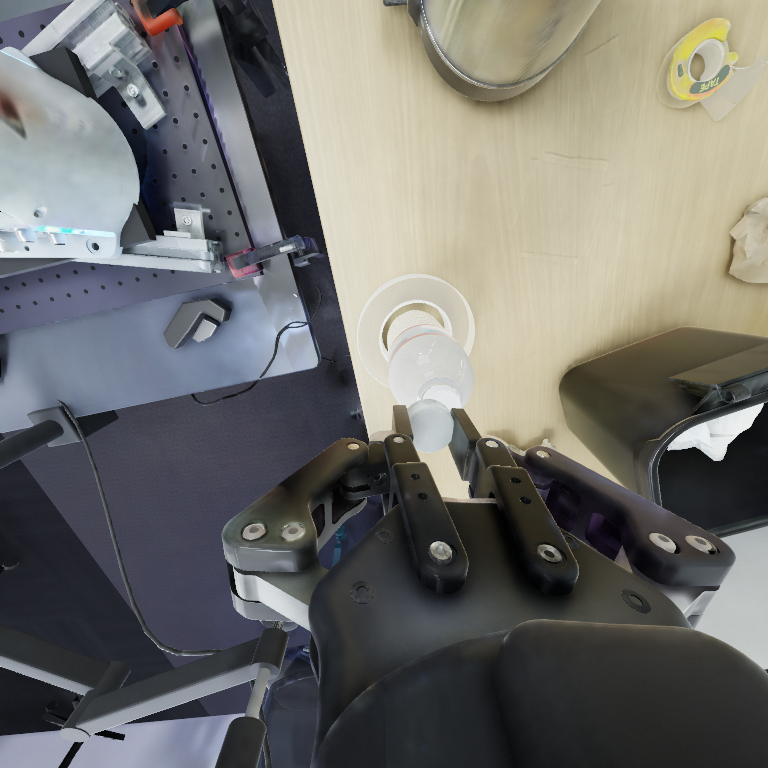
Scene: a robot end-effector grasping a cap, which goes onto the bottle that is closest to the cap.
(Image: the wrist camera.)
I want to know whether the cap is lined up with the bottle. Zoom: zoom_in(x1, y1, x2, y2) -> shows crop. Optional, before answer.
zoom_in(350, 340, 480, 470)
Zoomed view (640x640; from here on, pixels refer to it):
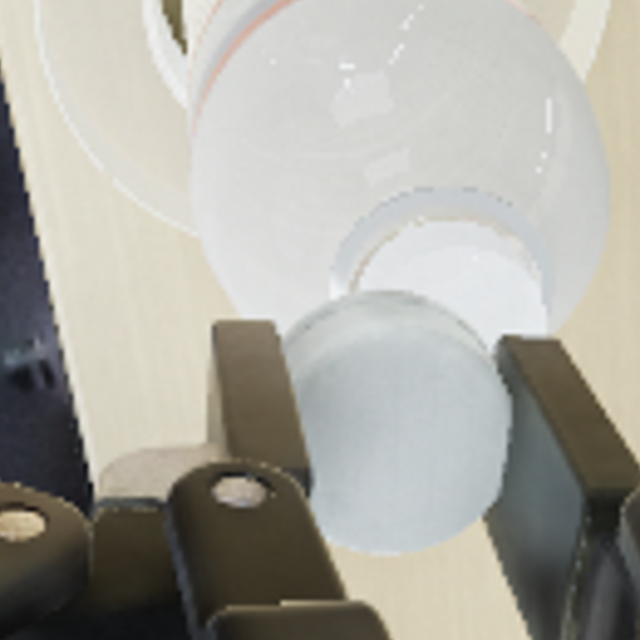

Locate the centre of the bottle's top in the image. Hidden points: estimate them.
(456, 331)

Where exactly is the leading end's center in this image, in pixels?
(378, 404)

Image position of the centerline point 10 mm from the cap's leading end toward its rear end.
(391, 440)

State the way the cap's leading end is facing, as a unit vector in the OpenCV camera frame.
[-0.01, -0.27, 0.96]

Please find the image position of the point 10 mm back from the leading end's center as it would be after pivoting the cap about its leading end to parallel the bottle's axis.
(390, 449)

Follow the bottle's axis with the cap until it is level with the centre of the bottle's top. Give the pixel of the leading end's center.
(364, 353)

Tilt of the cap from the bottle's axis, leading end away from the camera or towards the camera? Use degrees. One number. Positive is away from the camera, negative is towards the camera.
5.8

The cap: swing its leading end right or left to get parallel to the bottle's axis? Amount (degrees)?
right, 2.8°
